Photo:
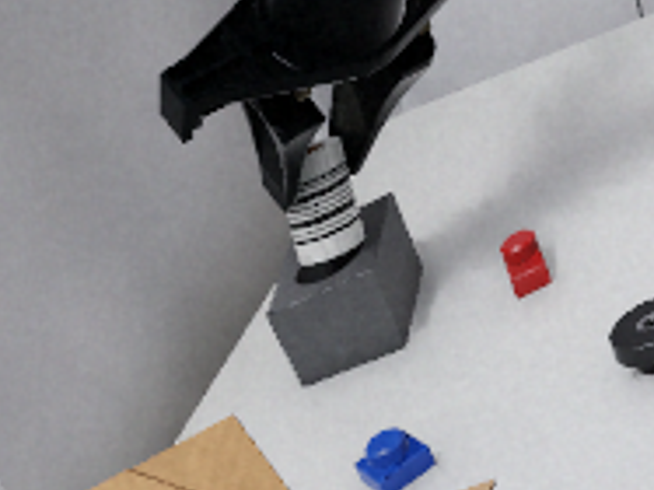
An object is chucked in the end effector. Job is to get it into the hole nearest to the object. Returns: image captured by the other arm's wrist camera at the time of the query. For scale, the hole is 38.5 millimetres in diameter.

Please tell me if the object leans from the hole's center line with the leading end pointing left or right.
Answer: Left
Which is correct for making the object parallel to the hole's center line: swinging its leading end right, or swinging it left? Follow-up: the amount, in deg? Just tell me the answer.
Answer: Right, 9°
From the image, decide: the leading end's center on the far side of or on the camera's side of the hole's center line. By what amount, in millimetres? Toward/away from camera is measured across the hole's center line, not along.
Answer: Unclear from this view: probably between 9 mm to the camera's side and 10 mm to the far side. A closer look or another angle would help.
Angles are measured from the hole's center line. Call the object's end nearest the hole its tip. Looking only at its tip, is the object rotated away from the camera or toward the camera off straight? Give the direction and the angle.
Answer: Toward the camera, 9°
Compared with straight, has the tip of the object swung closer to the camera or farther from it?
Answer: closer
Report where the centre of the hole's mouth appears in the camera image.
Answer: (329, 259)
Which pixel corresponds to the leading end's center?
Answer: (332, 249)
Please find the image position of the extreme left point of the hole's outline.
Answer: (295, 280)
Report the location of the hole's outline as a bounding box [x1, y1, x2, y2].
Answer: [295, 234, 364, 285]
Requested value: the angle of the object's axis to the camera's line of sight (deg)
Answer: 77°
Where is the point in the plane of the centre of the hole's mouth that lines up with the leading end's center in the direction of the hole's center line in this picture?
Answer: (336, 258)
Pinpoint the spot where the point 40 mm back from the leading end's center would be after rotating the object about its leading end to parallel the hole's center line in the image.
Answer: (298, 174)
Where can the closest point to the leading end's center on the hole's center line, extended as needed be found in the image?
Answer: (325, 250)
